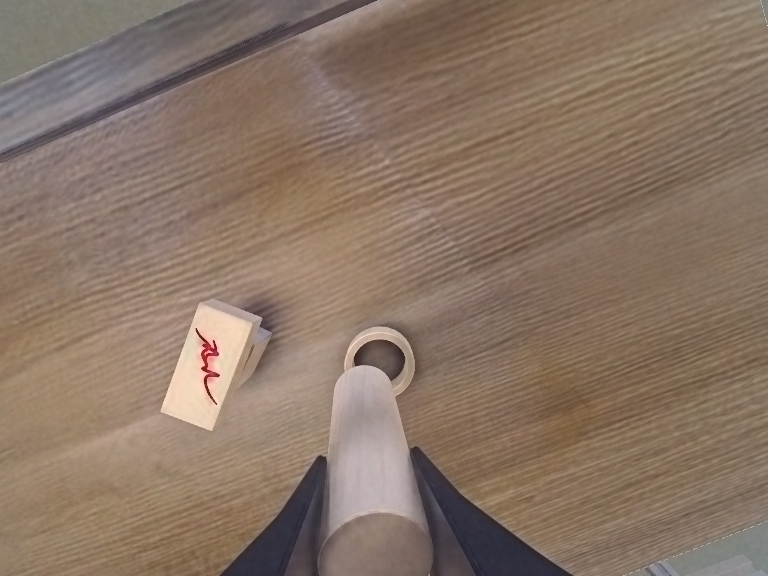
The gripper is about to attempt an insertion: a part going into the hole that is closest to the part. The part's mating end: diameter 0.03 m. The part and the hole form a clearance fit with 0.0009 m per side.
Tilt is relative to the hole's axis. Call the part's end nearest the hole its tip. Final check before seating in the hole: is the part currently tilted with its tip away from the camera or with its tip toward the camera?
It is tilted with its tip 4.1° toward the camera.
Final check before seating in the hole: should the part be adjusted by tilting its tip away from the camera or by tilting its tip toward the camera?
It should be adjusted by tilting its tip 4.1° away from the camera.
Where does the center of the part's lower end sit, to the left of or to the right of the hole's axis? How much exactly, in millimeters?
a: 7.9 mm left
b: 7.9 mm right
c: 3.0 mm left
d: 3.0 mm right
a
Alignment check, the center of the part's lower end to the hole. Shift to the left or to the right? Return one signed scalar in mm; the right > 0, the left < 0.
7.9
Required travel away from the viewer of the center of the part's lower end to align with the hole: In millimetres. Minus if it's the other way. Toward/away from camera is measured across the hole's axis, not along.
-4.1
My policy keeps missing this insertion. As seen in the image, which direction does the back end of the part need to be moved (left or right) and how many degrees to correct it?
Left, 4.8 degrees
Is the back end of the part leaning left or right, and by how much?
Right, 4.8°
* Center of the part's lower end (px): (363,393)
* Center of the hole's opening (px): (379,366)
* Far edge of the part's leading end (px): (361,419)
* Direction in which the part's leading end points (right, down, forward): [-0.09, -0.18, 0.98]
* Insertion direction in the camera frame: [-0.01, -0.11, 0.99]
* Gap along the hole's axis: 30.2 mm
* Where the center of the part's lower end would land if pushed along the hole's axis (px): (365,372)
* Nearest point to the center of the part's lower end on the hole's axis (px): (379,386)
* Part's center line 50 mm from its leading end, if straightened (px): (357,448)
